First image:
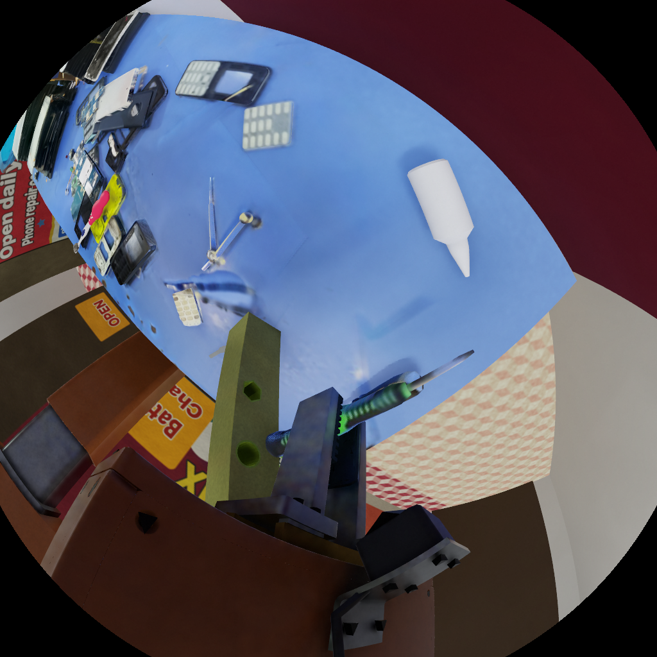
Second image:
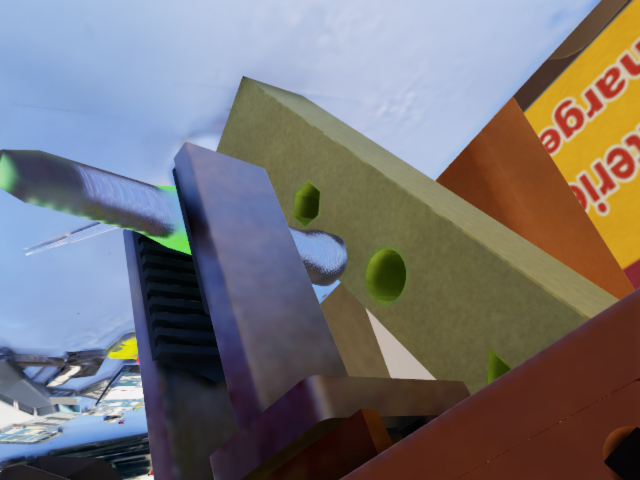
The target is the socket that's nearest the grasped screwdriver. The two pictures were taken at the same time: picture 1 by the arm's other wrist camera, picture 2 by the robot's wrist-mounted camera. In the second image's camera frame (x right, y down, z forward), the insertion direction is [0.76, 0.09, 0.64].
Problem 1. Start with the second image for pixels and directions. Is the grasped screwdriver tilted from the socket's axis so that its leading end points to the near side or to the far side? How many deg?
Far side, 1°
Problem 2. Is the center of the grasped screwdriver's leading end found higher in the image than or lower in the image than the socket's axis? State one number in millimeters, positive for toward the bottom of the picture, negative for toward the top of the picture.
-2.9
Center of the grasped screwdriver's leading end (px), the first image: (271, 446)
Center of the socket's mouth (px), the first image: (248, 453)
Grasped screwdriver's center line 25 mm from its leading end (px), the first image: (301, 435)
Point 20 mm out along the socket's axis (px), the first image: (265, 448)
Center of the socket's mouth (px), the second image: (385, 275)
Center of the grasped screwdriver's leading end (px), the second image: (334, 262)
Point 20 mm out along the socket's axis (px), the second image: (340, 272)
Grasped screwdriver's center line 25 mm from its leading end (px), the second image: (268, 243)
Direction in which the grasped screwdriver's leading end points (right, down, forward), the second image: [0.74, 0.23, 0.63]
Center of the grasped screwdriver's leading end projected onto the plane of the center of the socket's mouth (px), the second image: (387, 267)
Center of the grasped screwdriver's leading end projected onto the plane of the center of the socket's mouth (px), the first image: (251, 453)
